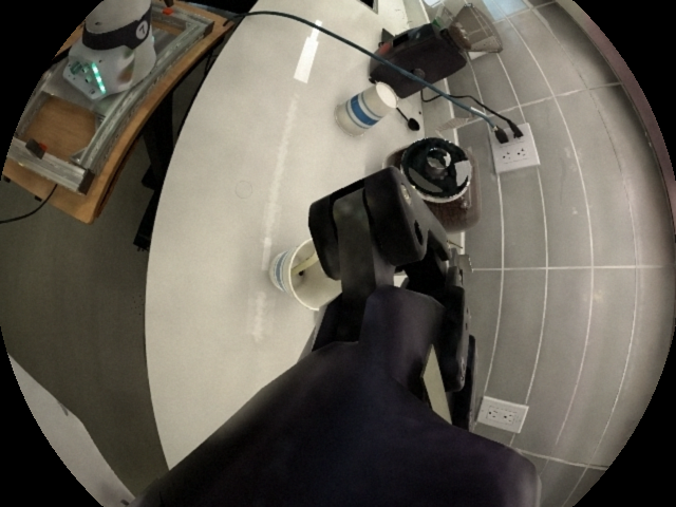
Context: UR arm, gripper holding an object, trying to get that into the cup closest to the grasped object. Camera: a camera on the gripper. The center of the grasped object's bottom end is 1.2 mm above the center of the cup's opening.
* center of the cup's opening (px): [323, 273]
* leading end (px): [323, 273]
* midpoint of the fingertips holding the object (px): [444, 266]
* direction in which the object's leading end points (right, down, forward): [-0.56, 0.10, 0.82]
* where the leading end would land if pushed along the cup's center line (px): [322, 272]
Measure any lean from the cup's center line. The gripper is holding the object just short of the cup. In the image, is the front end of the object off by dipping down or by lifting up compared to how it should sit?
down
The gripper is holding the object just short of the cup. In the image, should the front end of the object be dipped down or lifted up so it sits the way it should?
up
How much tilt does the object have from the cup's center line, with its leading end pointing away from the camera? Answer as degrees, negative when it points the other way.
+1
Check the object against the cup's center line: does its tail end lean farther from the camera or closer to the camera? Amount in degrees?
closer, 1°
